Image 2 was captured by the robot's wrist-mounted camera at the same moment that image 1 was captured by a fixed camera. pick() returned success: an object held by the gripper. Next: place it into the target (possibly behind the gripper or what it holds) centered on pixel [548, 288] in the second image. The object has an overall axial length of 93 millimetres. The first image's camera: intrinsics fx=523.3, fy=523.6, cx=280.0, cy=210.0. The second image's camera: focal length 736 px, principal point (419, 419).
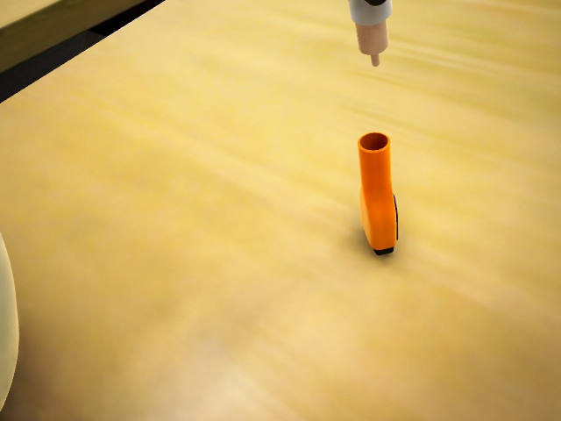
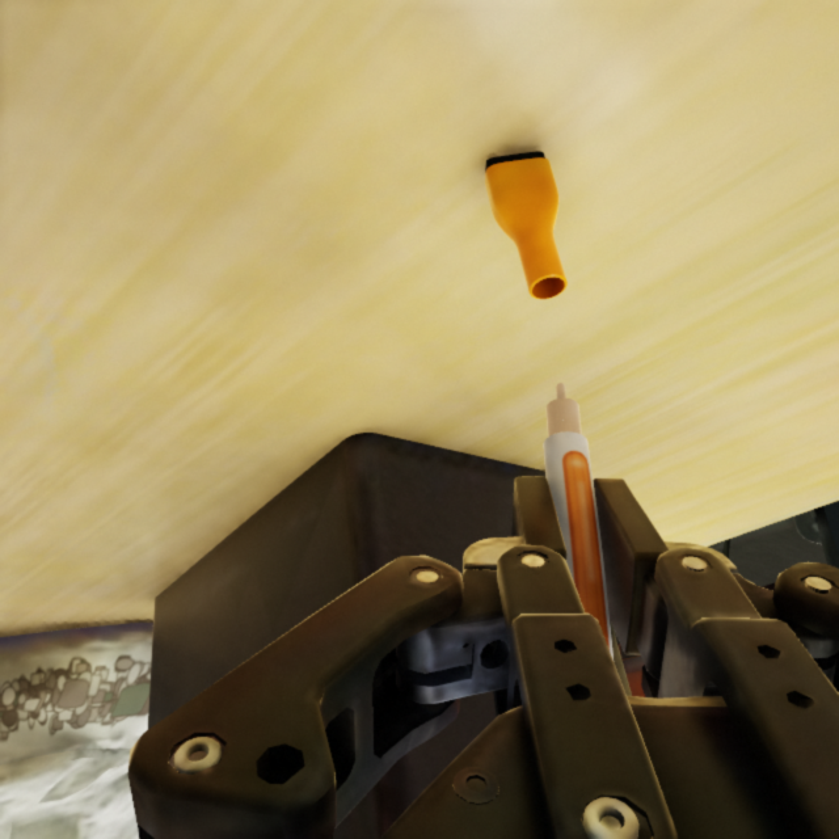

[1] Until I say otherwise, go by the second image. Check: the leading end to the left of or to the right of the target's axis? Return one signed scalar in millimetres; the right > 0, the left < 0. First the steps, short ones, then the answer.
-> Leading end at (560, 383), target at (548, 288)
Gap along the axis ≈ 29.0 mm
Pushed straight in, it lands at (535, 291)
Its miss has a component of 13.1 px to the left
Scale that way ≈ 3.83 px/mm
Offset = 13.1 / 3.83 = 3.4 mm
So: -3.4
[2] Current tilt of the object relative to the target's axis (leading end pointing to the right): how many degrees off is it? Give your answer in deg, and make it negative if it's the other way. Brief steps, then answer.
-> Leading end at (560, 383)
50 mm back along its center line: (577, 572)
If it were straight, that would be at (612, 578)
The difference has a component of 30.7 px to the left
At about 4.78 px/mm, that's 30.7 / 4.78 = 6.4 mm
Its tail end leans asin(6.4 / 50) = 7° that way, so its leading end points to the right
So: +7
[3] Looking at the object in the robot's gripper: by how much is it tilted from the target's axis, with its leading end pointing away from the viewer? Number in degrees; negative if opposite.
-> +9
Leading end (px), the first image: (376, 65)
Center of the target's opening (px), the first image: (373, 141)
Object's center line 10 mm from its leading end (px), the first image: (372, 36)
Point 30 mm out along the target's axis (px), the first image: (369, 57)
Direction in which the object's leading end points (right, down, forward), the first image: [0.25, 0.53, 0.81]
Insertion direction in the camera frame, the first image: [0.17, 0.68, 0.71]
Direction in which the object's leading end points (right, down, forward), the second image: [0.04, -0.82, 0.57]
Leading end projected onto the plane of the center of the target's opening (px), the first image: (379, 147)
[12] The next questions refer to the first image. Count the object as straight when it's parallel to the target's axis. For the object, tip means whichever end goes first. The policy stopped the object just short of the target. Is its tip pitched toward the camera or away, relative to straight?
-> Its tip is pitched away from the camera.
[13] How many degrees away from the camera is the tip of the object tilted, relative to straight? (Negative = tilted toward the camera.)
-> 11°
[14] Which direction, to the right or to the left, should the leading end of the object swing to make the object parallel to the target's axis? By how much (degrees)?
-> Left, 4 deg
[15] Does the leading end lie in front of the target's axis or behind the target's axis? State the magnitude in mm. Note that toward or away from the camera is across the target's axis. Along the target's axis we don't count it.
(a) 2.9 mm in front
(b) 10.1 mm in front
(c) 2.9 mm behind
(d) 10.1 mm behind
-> a
